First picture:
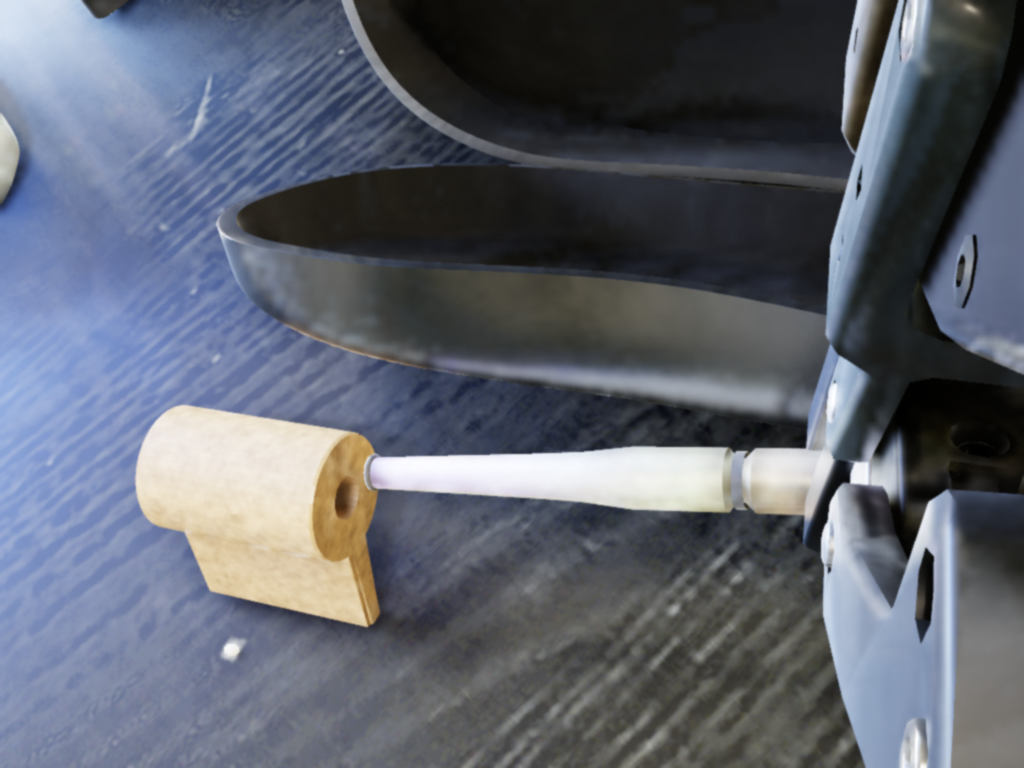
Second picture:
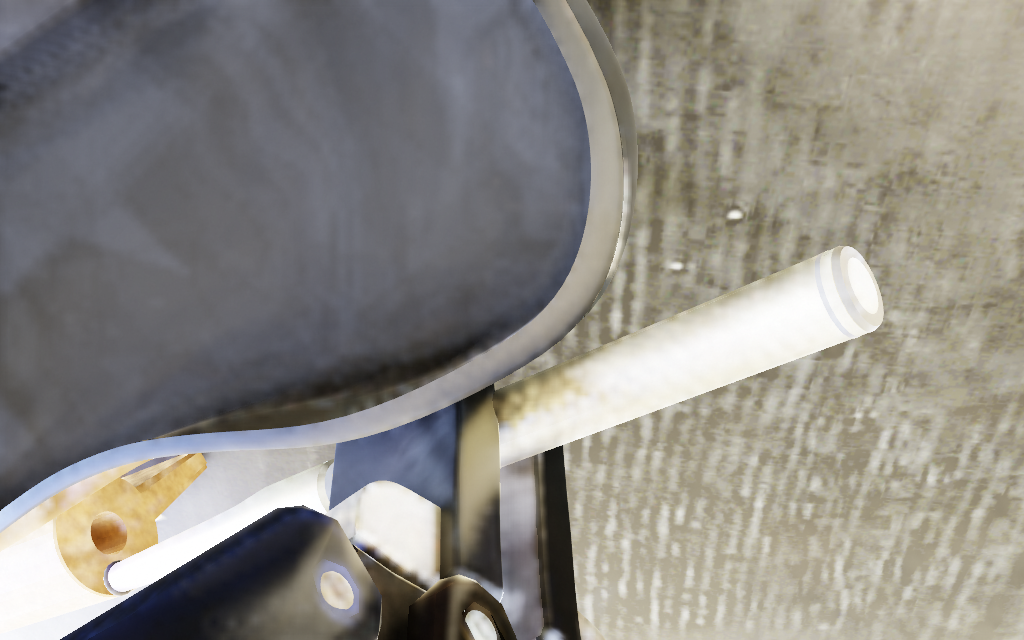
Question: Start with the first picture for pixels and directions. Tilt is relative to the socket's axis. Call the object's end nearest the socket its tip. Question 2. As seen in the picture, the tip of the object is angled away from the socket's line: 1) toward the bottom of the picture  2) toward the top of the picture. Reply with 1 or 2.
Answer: 1
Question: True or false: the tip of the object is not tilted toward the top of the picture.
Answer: True
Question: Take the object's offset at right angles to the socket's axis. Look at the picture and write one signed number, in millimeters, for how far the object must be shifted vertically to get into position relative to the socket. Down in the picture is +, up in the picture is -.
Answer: +5 mm
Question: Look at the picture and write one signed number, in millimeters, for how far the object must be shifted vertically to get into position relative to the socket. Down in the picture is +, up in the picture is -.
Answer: +5 mm
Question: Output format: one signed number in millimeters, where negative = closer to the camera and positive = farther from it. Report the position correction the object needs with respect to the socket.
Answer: 11
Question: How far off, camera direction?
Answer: 11 mm too close to the camera.
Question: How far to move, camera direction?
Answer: 11 mm away from the camera.
